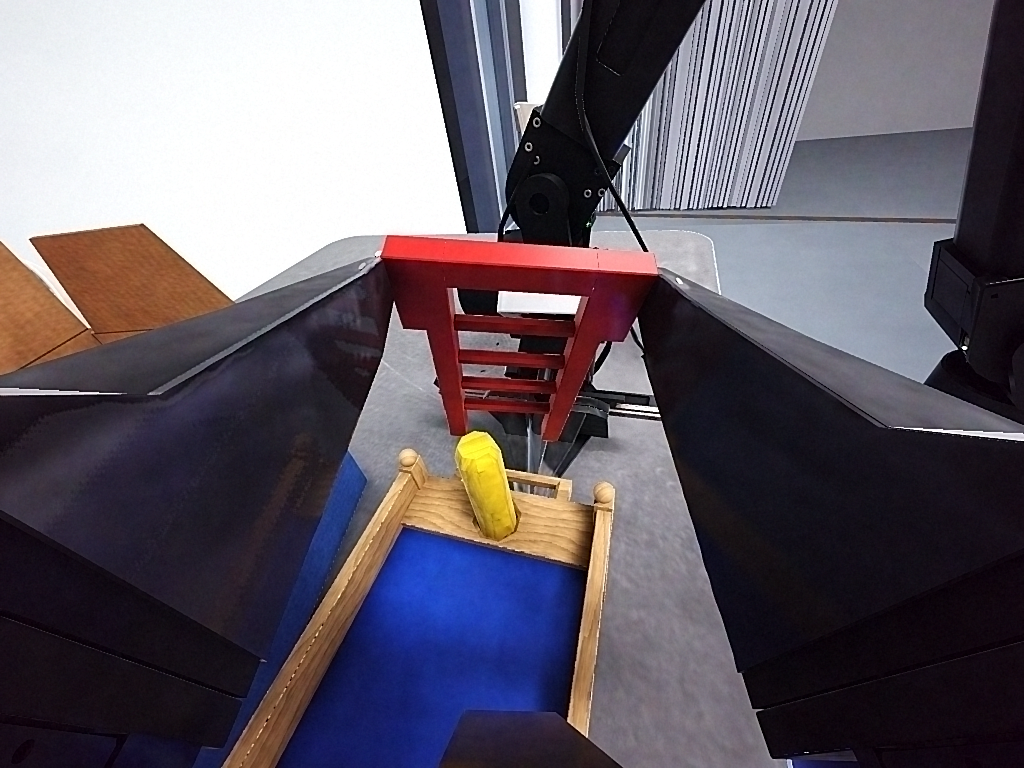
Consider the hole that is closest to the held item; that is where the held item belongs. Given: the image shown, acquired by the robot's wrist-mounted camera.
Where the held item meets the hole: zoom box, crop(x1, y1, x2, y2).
crop(330, 100, 760, 530)
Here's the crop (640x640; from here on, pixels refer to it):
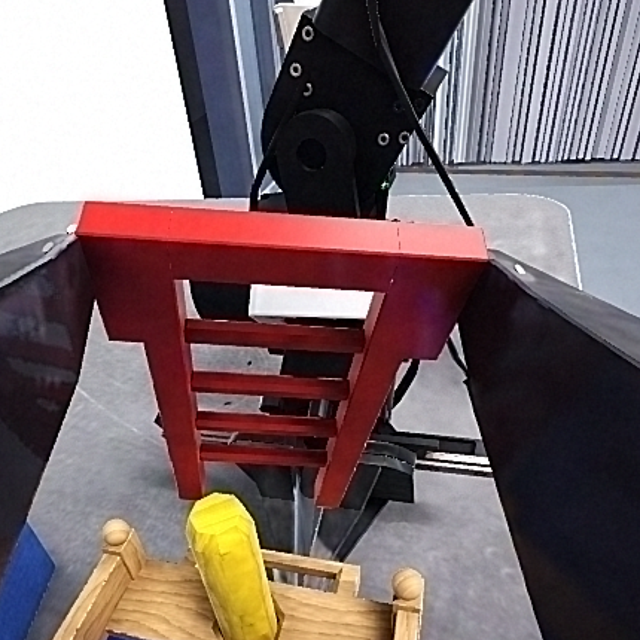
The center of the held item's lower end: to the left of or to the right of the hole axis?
right
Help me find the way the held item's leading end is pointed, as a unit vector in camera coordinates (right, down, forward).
[-0.05, 0.50, 0.87]
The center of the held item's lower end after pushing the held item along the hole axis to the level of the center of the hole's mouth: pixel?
(275, 572)
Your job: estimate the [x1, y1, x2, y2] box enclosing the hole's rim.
[199, 545, 339, 591]
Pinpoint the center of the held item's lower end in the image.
(259, 498)
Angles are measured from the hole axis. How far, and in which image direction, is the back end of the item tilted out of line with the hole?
6.3° to the right
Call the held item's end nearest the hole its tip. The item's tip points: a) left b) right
a
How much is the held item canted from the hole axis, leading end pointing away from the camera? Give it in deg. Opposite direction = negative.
+21.2
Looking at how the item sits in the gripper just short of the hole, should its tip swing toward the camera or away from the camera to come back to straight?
Its tip should swing 21.2° toward the camera.
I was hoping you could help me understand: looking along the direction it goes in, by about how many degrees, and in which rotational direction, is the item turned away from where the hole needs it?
13.9° counterclockwise
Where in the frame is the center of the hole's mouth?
(267, 567)
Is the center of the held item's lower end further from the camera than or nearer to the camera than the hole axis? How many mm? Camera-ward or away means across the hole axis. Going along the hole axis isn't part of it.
3.0 mm nearer
